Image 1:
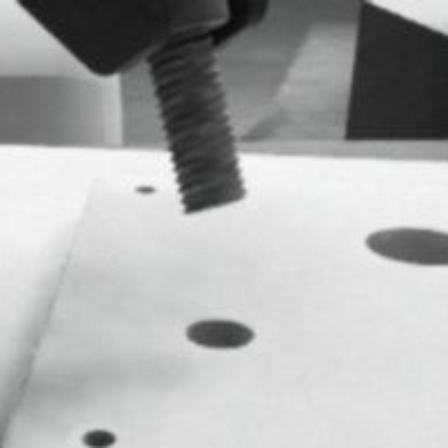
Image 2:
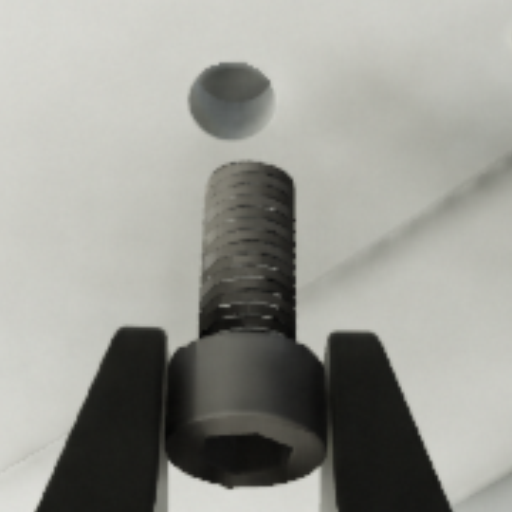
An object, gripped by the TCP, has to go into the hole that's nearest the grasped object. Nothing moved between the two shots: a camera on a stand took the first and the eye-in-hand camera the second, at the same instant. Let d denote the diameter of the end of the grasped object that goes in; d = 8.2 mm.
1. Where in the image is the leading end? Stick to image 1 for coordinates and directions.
x=216, y=205

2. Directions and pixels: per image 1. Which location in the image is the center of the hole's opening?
x=219, y=333

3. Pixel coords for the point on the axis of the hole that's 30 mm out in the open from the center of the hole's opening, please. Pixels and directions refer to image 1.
x=236, y=96

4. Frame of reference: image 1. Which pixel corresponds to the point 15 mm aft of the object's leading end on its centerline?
x=186, y=79

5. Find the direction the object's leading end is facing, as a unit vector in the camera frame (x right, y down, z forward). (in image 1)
[0.26, 0.93, 0.25]

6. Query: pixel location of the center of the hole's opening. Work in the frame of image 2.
x=232, y=102

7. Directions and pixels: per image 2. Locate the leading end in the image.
x=250, y=185

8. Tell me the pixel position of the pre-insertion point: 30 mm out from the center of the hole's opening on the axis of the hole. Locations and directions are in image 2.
x=223, y=253

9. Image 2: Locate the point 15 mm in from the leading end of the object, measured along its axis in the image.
x=247, y=321

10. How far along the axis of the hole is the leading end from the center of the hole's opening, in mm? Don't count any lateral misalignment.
17.4 mm

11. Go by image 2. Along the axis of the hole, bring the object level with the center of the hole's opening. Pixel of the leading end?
x=252, y=105

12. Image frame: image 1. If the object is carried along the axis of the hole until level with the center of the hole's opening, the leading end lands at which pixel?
x=207, y=337

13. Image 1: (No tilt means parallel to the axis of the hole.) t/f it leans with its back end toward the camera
false

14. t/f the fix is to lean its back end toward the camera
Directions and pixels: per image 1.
true

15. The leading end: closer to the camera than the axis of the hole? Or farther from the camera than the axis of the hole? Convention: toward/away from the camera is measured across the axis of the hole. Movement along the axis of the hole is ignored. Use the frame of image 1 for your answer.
Closer

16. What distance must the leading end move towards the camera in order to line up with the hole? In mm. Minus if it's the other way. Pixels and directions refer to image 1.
-1.5

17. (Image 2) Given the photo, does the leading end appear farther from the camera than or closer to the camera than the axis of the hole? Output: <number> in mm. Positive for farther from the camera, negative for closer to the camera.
0.2

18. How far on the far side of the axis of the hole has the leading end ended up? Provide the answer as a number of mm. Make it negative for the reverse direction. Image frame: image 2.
0.2

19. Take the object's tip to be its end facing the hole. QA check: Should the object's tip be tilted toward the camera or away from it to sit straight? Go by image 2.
The tip should be tilted 22° away from the camera.
